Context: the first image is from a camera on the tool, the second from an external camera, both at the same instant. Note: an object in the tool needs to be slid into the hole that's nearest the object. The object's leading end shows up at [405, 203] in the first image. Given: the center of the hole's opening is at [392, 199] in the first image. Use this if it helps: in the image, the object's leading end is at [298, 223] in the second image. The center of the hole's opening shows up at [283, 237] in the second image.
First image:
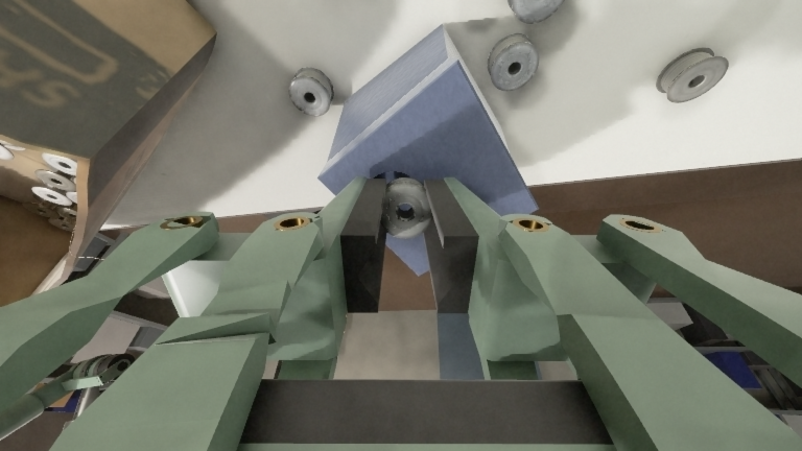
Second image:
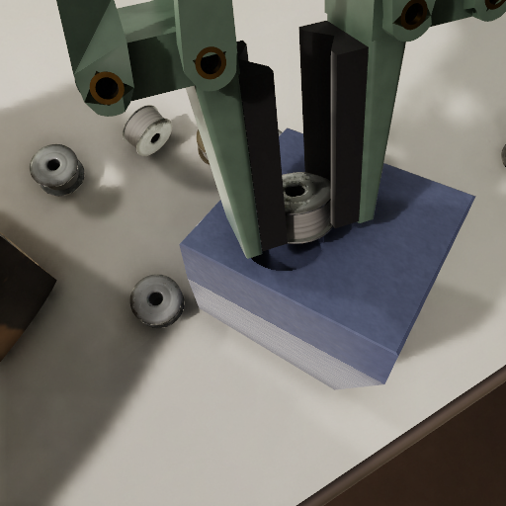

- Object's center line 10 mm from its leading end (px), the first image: [405, 210]
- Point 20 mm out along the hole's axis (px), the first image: [393, 225]
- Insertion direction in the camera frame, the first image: [-0.03, -0.56, 0.83]
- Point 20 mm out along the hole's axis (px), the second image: [284, 191]
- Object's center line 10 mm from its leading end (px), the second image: [295, 195]
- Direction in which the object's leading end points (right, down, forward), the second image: [0.14, 0.77, 0.63]
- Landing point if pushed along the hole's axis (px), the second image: [297, 232]
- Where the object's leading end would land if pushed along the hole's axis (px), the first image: [404, 198]
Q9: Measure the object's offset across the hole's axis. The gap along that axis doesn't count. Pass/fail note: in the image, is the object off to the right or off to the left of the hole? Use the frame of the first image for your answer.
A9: Off to the right
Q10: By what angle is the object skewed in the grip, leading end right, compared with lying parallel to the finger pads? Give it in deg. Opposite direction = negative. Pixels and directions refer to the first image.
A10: 0
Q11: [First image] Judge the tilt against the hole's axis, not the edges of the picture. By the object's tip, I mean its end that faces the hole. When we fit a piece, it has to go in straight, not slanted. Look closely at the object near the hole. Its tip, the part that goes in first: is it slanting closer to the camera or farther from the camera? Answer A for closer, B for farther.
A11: B
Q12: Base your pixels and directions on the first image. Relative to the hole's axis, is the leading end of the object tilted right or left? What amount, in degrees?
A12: 1° right
